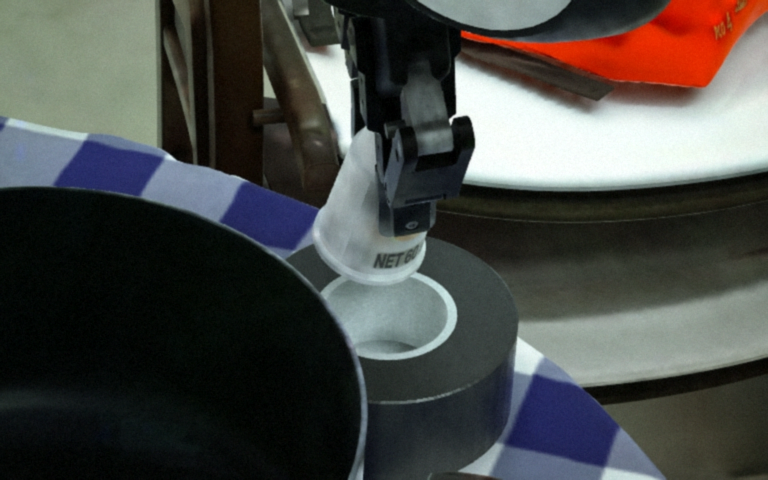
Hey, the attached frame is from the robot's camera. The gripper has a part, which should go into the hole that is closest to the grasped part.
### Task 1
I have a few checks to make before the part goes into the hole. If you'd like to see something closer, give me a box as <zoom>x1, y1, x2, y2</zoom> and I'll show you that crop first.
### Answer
<zoom>210, 140, 500, 430</zoom>
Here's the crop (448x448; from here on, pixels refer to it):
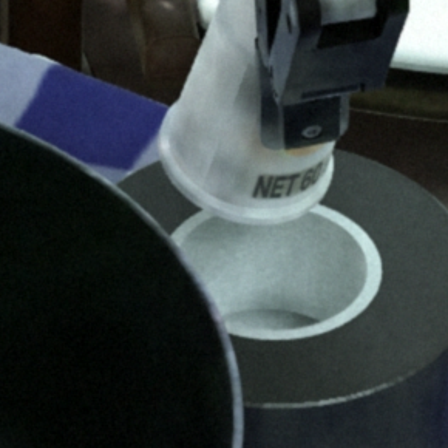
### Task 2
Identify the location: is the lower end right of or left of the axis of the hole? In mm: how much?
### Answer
Left, 8 mm
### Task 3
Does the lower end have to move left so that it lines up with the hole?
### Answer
No
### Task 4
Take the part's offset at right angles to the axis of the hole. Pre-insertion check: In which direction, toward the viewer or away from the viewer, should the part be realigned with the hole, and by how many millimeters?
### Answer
Toward the viewer, 9 mm
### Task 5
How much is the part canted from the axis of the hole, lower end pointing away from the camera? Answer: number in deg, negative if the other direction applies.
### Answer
+9
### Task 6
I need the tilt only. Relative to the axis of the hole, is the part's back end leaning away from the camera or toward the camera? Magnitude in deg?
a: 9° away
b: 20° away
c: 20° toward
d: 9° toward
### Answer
d
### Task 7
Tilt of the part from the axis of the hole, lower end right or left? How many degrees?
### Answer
Left, 12°
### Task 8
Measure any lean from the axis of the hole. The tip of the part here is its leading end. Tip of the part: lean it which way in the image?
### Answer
Right
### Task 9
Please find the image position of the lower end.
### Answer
(244, 157)
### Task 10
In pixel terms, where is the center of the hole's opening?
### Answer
(271, 266)
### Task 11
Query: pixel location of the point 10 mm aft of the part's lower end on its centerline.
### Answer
(253, 132)
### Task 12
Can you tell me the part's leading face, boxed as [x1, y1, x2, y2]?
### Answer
[157, 91, 329, 226]
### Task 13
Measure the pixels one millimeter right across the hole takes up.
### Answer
3.9
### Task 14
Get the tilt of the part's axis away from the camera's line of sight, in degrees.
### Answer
43°
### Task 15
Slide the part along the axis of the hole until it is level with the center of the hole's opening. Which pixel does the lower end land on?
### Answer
(241, 242)
